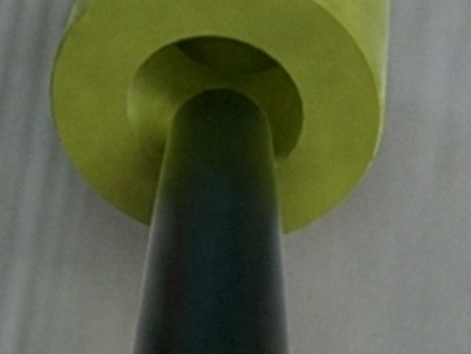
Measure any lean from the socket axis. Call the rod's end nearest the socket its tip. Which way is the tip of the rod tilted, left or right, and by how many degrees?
Left, 4 degrees
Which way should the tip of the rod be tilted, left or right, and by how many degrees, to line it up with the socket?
Right, 4 degrees
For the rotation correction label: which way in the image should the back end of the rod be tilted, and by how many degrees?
Left, 4°
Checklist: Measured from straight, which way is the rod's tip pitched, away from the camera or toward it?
The tip is pitched 5° away from the camera.
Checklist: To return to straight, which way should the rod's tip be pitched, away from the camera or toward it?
The tip should be pitched 5° toward the camera.
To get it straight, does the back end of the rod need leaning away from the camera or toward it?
Away from the camera
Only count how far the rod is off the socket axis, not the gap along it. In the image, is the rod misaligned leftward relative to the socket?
No
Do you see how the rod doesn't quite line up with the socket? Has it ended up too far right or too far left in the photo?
It's ended up too far right.
